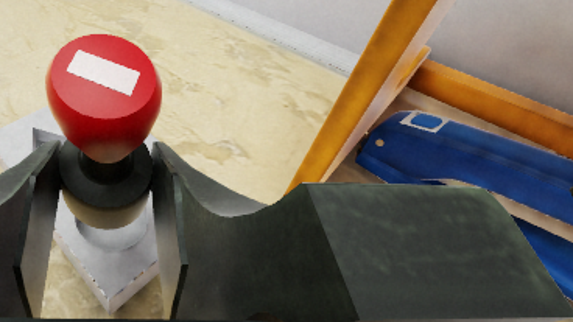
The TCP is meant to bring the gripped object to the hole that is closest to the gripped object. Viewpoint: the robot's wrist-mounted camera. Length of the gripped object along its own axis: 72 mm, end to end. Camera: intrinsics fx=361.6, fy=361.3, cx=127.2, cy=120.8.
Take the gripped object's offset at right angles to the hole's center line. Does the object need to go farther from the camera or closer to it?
Farther from the camera, by 9.9 mm.

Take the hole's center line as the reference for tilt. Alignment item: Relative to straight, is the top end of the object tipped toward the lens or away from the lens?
The top end is tipped 11.3° toward the lens.

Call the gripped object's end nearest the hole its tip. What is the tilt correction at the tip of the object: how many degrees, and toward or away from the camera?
11.3° toward the camera

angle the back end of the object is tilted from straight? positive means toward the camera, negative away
+11.3°

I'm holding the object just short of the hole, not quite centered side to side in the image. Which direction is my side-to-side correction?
Rightward.
